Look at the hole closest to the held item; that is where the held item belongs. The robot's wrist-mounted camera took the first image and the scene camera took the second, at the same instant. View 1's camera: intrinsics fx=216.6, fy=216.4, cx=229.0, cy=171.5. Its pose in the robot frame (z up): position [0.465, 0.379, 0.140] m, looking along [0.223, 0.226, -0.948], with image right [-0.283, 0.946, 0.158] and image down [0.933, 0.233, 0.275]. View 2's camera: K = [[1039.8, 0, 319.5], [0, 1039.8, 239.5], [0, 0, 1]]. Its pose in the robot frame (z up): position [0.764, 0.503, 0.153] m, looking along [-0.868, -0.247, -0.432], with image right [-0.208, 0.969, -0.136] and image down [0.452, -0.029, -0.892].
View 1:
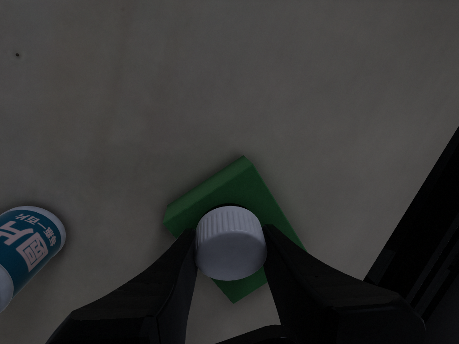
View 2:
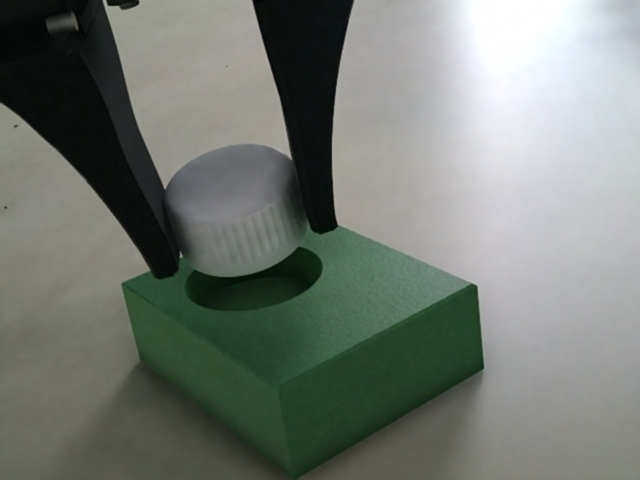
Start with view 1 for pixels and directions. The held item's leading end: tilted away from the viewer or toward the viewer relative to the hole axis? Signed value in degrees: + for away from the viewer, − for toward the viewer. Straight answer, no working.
-11.4

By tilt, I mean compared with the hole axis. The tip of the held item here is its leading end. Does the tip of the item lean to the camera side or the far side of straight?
It leans to the camera side, by 11.4°.

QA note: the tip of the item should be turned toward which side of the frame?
Left

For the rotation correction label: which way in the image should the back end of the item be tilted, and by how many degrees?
Right, 7.2°

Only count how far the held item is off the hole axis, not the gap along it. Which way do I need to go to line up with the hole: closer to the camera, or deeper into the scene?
Deeper into the scene.

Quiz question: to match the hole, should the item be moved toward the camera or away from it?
Away from it
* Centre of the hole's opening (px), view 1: [227, 231]
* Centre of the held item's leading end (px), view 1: [228, 231]
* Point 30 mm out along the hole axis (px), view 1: [236, 266]
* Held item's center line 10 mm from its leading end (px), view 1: [230, 245]
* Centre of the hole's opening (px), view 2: [253, 275]
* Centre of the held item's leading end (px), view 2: [244, 233]
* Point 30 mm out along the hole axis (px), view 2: [234, 173]
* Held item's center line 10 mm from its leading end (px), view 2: [235, 204]
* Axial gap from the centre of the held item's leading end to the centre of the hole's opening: 10 mm
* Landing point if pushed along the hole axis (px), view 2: [250, 265]
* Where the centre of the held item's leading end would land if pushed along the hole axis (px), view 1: [226, 222]
